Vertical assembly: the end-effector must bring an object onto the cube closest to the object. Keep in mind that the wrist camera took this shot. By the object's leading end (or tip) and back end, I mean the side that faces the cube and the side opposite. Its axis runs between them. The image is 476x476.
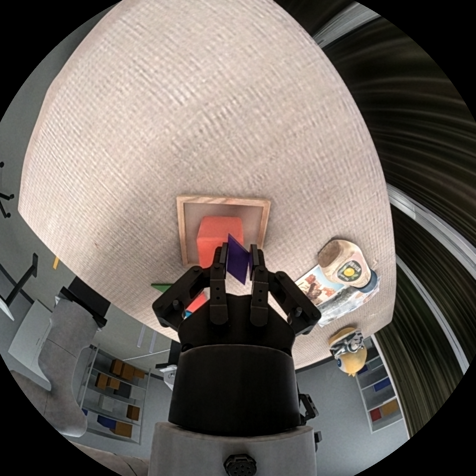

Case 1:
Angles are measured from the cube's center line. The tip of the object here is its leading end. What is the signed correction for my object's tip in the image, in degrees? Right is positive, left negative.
-3°
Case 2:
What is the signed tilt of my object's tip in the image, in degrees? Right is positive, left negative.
3°
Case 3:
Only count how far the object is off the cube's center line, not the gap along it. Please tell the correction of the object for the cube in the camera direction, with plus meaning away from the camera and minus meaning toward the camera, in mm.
-3 mm
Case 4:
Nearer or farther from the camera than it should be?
farther
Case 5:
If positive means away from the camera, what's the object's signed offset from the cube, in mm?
+3 mm
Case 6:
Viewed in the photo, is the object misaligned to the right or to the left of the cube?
Right
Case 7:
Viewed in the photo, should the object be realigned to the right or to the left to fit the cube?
Left
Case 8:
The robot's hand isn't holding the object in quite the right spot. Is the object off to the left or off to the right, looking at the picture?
It's off to the right.
